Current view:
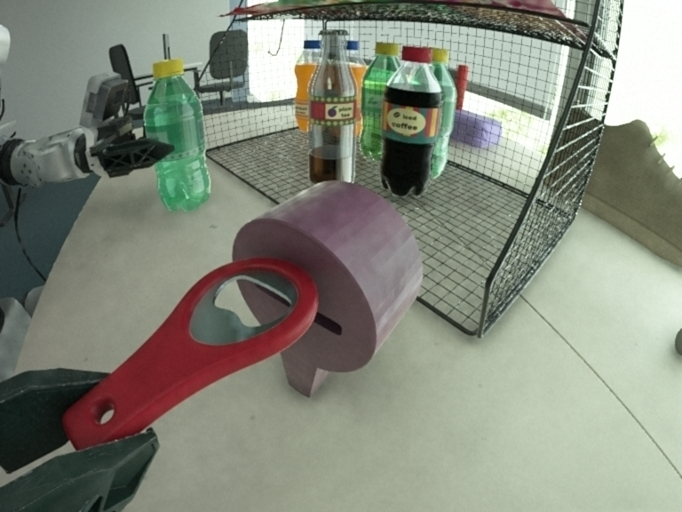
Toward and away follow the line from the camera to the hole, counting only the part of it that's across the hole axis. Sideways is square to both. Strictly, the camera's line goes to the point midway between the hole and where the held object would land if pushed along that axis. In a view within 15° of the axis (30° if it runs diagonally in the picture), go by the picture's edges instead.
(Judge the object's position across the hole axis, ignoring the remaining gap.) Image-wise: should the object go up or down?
Down
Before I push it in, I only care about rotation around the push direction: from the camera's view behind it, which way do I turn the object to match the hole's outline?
Clockwise
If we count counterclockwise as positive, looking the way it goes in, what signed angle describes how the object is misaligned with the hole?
6°
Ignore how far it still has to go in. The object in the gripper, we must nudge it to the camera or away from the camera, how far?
Away from the camera, 18 mm.
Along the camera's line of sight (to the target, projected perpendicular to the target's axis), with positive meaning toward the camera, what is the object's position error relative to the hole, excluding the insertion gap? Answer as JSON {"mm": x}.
{"mm": 18}
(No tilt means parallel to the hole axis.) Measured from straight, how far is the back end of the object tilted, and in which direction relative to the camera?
2°, away from the camera
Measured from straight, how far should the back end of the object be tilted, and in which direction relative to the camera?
2°, toward the camera
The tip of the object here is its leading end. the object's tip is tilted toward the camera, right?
yes
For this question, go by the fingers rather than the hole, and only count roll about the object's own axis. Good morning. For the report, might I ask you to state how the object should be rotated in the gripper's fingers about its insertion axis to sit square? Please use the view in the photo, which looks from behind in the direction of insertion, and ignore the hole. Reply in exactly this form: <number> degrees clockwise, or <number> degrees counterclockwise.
6 degrees clockwise
